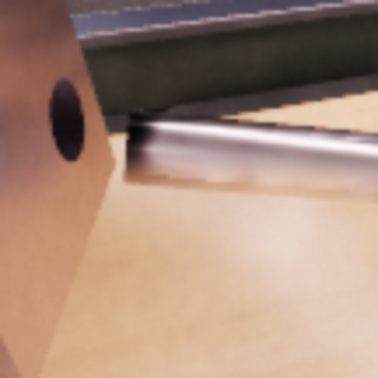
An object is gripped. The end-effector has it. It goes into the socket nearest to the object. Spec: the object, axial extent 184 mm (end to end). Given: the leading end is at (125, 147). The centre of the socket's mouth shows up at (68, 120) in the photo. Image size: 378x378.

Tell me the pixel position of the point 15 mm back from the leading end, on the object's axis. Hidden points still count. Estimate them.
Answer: (266, 158)

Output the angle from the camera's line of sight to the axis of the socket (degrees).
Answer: 69

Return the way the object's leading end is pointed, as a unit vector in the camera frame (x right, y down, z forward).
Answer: [-0.97, -0.07, -0.24]

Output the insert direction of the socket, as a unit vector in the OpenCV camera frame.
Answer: [-1.00, 0.08, 0.05]

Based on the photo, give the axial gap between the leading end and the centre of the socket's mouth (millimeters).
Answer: 5.6

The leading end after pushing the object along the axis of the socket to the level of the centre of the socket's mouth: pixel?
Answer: (73, 151)

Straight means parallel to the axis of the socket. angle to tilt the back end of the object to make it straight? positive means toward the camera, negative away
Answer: +16°

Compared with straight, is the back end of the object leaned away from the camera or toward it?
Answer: Away from the camera

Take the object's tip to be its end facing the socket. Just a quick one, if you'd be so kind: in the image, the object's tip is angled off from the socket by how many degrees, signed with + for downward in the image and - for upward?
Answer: -10°

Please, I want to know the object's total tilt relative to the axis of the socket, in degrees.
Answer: 19
